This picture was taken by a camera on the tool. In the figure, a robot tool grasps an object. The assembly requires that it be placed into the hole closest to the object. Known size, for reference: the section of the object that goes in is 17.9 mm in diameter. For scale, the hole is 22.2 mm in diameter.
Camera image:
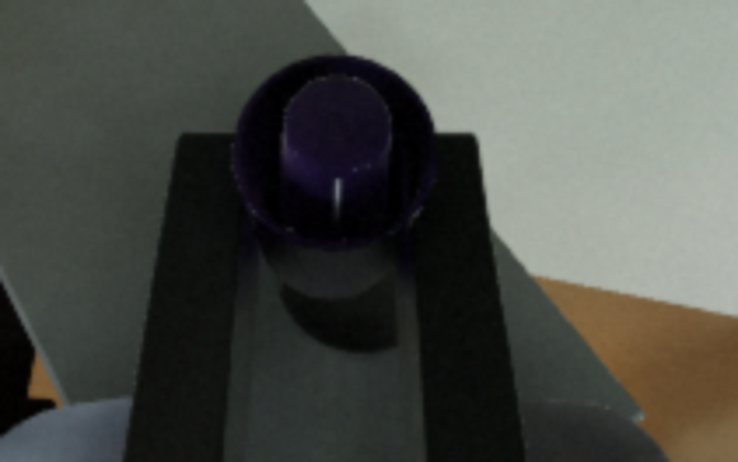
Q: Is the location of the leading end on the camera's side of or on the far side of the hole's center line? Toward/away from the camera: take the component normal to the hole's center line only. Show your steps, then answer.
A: Leading end at [331, 224], hole at [362, 262]
Gap along the axis ≈ 17.4 mm
Pushed straight in, it lands at [329, 281]
Its miss has a component of 22.2 px towards the camera
Scale that way ≈ 7.83 px/mm
Offset = 22.2 / 7.83 = 2.8 mm
Answer: Camera's side
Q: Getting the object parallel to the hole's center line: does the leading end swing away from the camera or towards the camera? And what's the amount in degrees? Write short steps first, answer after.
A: If it were straight, the object would be seen about 23° from end-on
It's seen about 17° from end-on
Its back end leans 23 - 17 = 6° towards the camera, so its leading end points away from the camera
Answer: Towards, 6 degrees
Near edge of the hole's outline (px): [356, 352]
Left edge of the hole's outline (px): [275, 255]
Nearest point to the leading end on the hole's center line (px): [369, 203]
